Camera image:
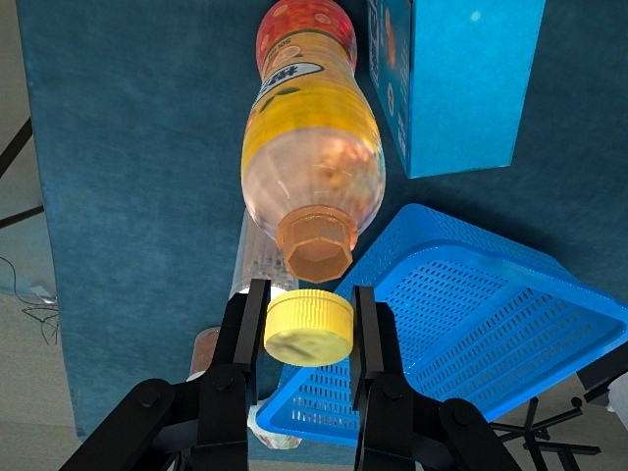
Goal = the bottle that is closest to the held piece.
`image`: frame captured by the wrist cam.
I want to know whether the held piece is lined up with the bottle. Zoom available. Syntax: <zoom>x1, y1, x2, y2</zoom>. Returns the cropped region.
<zoom>230, 230, 400, 400</zoom>
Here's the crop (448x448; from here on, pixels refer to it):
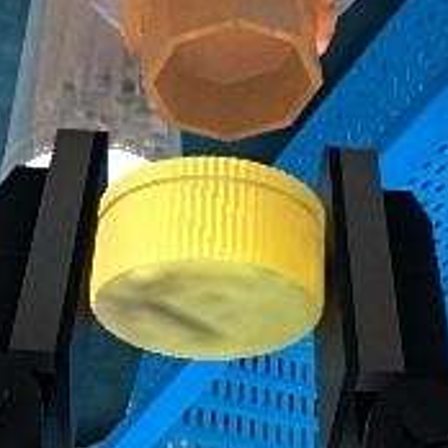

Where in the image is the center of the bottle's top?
[232, 83]

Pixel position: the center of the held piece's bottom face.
[211, 217]

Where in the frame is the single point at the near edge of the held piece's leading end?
[204, 154]

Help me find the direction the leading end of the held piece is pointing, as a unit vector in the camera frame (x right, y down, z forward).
[0.03, -0.76, 0.64]

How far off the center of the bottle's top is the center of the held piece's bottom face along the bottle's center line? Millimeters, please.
16 mm

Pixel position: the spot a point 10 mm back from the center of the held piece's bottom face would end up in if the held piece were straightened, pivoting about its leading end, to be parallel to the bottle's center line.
[215, 281]

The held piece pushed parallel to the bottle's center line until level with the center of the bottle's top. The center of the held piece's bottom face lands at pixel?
[206, 127]

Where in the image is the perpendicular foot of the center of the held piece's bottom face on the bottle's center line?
[240, 174]

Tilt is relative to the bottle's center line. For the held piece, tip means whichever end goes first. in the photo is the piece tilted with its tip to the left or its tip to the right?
right

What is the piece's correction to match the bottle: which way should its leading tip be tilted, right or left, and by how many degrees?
Left, 5 degrees

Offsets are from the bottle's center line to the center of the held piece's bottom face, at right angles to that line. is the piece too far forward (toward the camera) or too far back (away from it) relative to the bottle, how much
too far back, 9 mm

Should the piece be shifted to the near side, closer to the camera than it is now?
Yes

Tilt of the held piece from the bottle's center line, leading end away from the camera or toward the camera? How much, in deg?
Toward, 6 degrees

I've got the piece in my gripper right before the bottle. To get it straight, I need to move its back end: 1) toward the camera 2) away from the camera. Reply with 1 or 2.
1

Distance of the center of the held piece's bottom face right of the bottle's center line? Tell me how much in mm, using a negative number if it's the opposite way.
-4

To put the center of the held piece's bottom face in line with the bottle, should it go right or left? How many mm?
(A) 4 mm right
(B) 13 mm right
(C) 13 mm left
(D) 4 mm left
A
